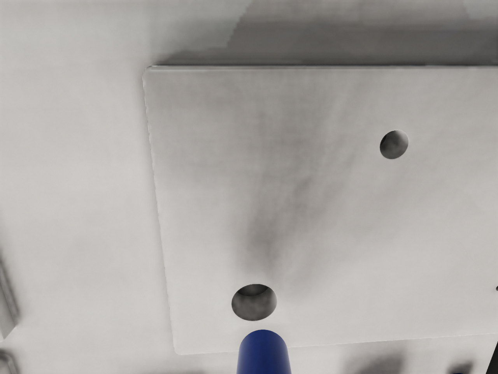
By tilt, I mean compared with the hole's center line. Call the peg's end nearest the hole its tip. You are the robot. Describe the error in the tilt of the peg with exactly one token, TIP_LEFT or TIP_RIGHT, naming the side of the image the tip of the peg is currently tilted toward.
TIP_RIGHT
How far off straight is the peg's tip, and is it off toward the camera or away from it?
20°, away from the camera
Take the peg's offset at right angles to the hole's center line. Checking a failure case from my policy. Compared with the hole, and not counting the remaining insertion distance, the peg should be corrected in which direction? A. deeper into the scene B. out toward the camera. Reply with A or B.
B
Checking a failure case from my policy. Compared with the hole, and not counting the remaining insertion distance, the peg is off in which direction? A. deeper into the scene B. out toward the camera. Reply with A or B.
A
